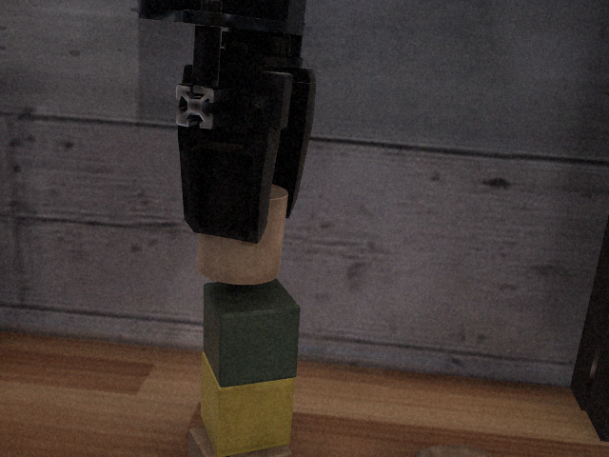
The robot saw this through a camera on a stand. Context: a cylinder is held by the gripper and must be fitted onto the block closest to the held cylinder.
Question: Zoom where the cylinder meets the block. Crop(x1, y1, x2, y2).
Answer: crop(110, 180, 350, 420)
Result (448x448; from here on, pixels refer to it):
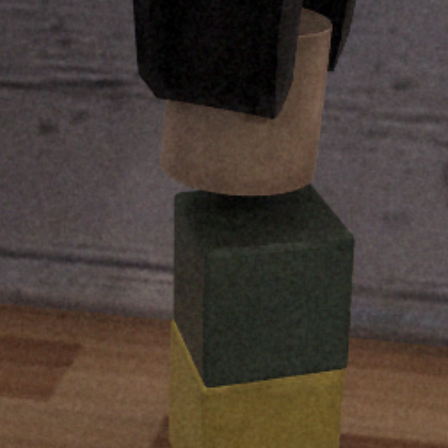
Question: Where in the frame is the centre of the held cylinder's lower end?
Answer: [238, 167]
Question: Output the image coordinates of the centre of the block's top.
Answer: [262, 212]
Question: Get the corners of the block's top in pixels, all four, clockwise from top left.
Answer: [172, 189], [311, 178], [357, 235], [205, 251]
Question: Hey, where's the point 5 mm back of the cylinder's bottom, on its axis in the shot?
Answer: [240, 141]
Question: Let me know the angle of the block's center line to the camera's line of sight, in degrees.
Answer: 65 degrees
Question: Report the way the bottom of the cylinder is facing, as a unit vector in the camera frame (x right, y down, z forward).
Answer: [-0.11, 0.96, 0.27]
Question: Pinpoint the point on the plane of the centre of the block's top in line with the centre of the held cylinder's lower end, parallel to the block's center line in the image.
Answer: [236, 217]
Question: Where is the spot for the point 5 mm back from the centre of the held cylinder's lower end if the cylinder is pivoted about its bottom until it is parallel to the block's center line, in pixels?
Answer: [239, 142]
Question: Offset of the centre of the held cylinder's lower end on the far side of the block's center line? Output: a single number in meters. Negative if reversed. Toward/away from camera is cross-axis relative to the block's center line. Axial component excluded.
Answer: -0.0027
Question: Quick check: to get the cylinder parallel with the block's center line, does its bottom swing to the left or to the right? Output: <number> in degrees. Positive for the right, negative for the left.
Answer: 3
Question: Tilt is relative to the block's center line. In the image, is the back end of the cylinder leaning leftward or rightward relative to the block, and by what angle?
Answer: Rightward, 3°
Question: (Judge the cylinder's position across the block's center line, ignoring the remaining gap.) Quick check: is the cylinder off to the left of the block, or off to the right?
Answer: It's off to the left.
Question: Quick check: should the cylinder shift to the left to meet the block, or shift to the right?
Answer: It should shift to the right.
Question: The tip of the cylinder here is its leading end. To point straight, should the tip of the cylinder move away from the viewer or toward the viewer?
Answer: away
